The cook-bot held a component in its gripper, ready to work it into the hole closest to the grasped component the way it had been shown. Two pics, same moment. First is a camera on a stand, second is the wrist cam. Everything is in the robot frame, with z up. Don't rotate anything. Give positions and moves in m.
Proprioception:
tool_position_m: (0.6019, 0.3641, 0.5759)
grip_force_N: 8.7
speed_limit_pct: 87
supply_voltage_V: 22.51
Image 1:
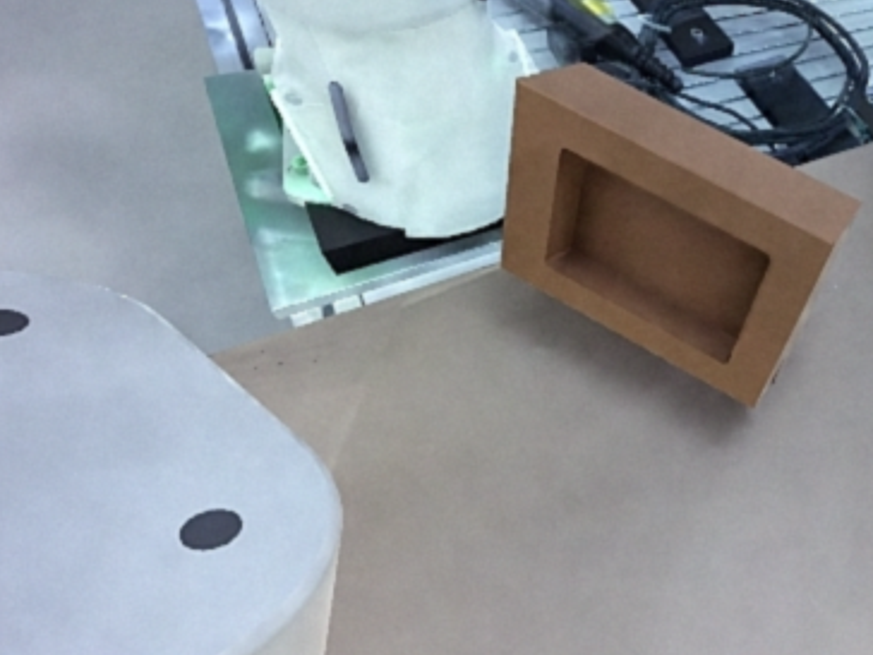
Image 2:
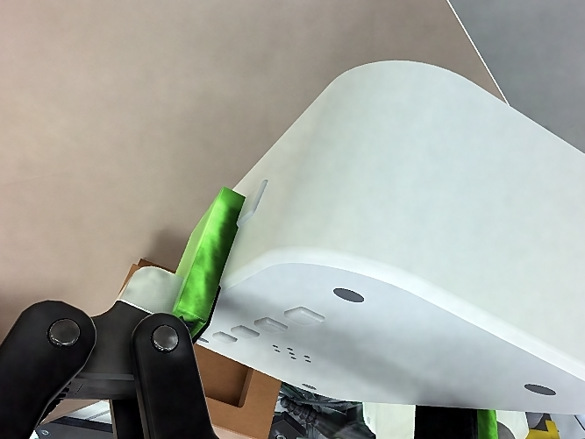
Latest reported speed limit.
87%
